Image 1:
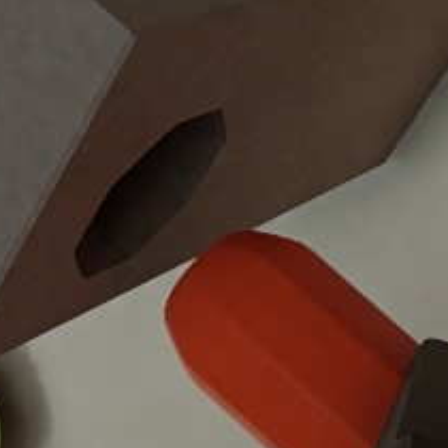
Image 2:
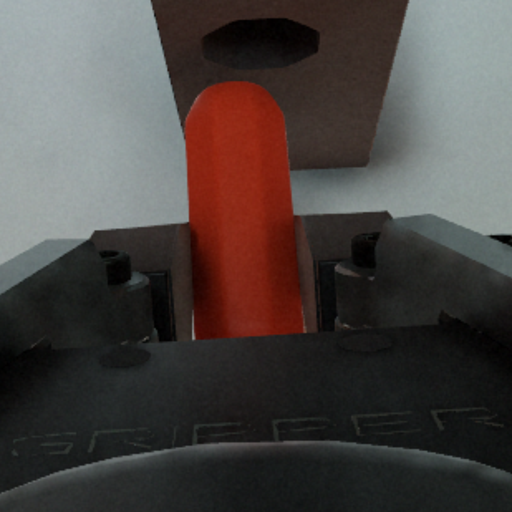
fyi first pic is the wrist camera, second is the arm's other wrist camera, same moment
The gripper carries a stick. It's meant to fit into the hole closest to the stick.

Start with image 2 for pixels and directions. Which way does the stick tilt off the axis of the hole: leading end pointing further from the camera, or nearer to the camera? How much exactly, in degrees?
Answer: 4° further

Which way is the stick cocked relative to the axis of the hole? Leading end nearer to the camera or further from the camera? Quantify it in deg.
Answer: 4° further

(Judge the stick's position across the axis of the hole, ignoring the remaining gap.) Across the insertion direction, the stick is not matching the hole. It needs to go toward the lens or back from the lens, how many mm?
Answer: Toward the lens, 3.5 mm.

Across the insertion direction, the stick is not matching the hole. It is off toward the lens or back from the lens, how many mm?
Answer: Back from the lens, 3.5 mm.

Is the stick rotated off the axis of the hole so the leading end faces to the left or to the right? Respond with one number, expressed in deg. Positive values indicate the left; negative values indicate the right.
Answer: 1

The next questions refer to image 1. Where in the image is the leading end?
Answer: [205, 274]

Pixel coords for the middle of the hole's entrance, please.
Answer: [152, 194]

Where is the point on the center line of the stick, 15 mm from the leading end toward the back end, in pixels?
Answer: [309, 367]

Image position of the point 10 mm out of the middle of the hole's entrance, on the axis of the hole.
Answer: [225, 257]

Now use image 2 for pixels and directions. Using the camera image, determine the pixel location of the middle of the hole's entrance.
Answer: [260, 45]

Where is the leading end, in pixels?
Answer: [232, 95]

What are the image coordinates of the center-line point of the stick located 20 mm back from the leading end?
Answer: [240, 199]

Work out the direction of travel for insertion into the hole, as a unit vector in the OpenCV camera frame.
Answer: [-0.03, -0.92, 0.39]

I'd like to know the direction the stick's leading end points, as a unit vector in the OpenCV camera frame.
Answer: [-0.05, -0.89, 0.45]

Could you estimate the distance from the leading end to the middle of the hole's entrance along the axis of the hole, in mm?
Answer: 8.1

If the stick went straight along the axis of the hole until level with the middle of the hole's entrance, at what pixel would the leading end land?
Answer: [231, 54]

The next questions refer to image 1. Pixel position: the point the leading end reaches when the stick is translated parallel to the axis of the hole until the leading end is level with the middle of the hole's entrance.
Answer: [148, 224]
